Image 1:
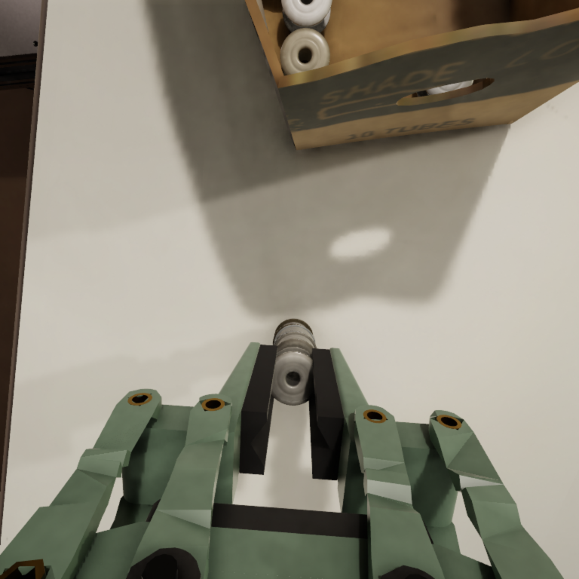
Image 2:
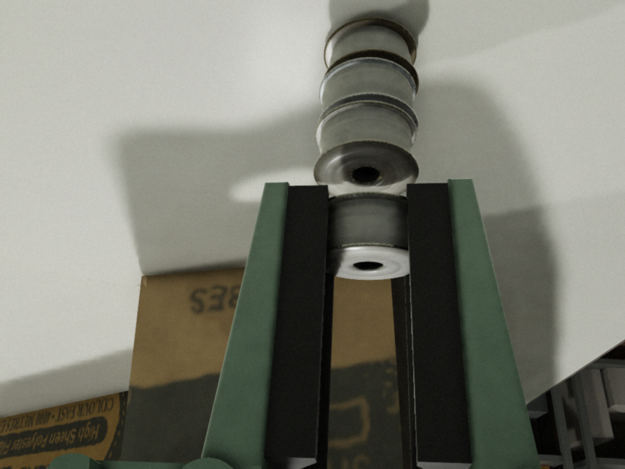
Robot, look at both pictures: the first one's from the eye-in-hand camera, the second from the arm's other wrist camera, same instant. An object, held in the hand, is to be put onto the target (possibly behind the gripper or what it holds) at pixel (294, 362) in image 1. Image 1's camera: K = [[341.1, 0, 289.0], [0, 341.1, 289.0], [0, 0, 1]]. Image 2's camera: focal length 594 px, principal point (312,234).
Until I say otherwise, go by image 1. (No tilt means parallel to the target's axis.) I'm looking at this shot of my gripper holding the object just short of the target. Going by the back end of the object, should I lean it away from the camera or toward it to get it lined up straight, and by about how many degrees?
Away from the camera, 10°
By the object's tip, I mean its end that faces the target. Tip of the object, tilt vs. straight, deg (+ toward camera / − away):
-10°
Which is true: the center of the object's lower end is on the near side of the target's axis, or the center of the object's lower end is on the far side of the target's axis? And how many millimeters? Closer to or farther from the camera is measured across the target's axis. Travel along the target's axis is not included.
far side, 1 mm
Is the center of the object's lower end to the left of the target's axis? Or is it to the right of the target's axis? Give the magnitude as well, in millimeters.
0 mm
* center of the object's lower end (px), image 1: (293,371)
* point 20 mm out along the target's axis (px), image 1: (293,382)
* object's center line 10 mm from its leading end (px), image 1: (293,377)
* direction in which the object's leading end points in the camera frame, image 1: [0.01, -0.02, 1.00]
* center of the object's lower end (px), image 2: (368,210)
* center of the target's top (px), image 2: (365,177)
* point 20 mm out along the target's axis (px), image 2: (366,261)
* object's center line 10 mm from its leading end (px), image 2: (368,258)
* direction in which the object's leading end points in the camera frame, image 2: [0.03, -0.94, 0.34]
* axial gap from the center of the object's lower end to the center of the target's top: 9 mm
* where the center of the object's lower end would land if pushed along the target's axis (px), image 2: (367,175)
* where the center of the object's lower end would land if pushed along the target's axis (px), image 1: (293,363)
